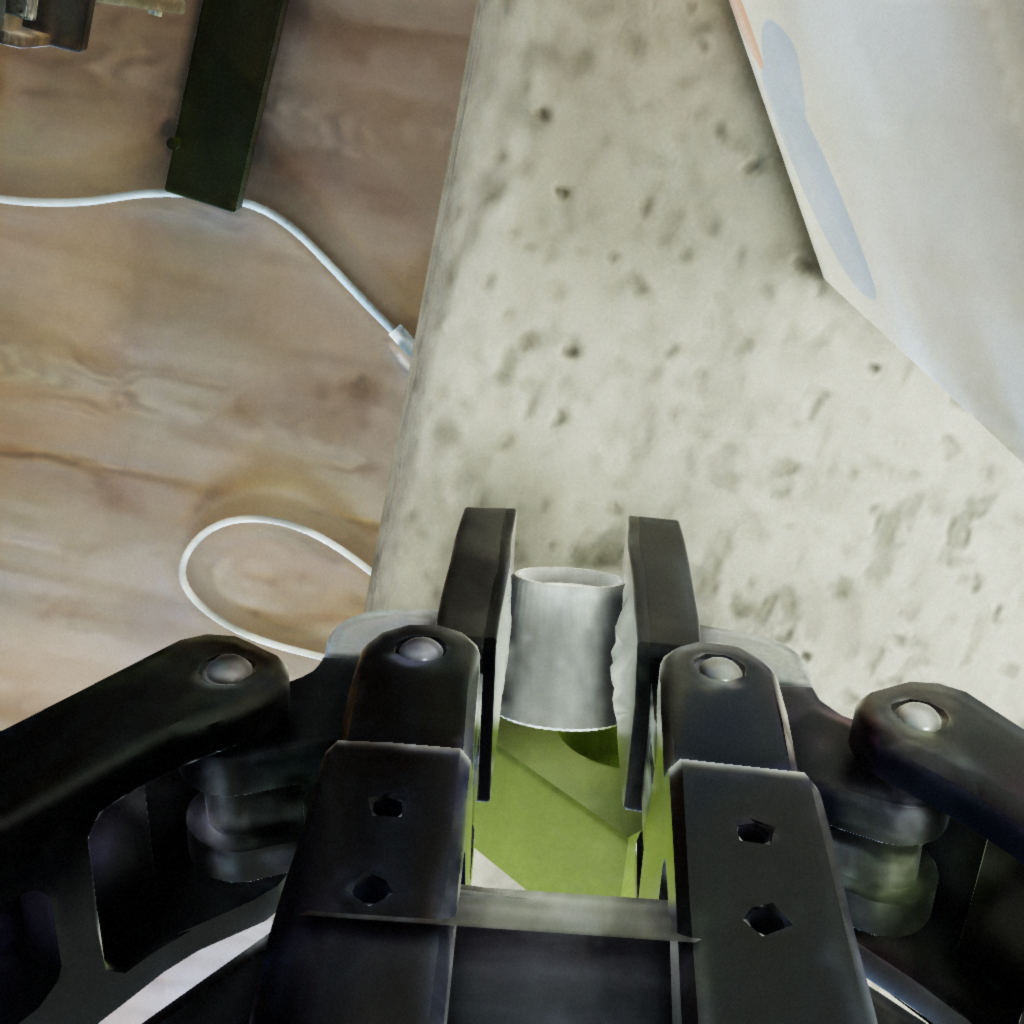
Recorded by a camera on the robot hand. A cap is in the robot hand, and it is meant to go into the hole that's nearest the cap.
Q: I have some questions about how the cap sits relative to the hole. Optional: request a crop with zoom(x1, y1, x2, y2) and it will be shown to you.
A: zoom(270, 440, 840, 1010)
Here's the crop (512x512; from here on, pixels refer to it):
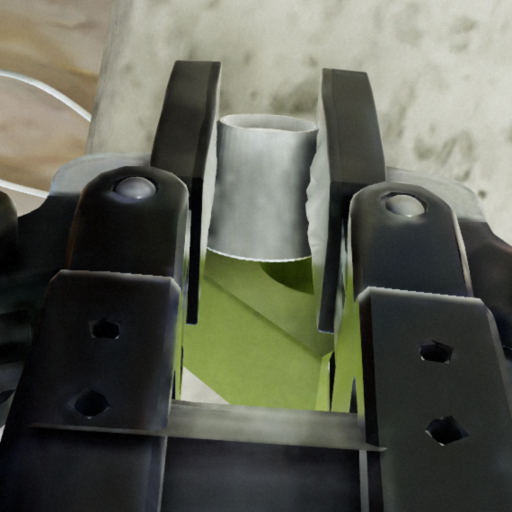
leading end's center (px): (260, 244)
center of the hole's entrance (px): (321, 260)
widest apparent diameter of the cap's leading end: 125 px
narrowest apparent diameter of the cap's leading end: 35 px
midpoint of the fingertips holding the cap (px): (267, 121)
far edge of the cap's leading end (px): (264, 228)
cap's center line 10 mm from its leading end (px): (264, 177)
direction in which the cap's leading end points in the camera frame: [-0.06, 0.99, 0.12]
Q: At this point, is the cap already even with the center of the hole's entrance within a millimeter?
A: no
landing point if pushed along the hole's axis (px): (255, 290)
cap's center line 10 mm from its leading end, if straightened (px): (266, 183)
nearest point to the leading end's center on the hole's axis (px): (327, 216)
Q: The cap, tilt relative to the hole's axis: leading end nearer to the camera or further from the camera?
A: nearer
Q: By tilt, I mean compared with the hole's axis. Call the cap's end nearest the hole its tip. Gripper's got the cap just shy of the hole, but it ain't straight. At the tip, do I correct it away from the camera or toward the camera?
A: Away
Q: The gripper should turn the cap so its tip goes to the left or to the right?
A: So the tip goes to the left.
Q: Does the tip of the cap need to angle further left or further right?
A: Further left
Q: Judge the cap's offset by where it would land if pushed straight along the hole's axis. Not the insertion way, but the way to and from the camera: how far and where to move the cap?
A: 11 mm farther from the camera
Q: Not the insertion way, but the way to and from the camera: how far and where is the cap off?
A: 11 mm too close to the camera
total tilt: 15 deg
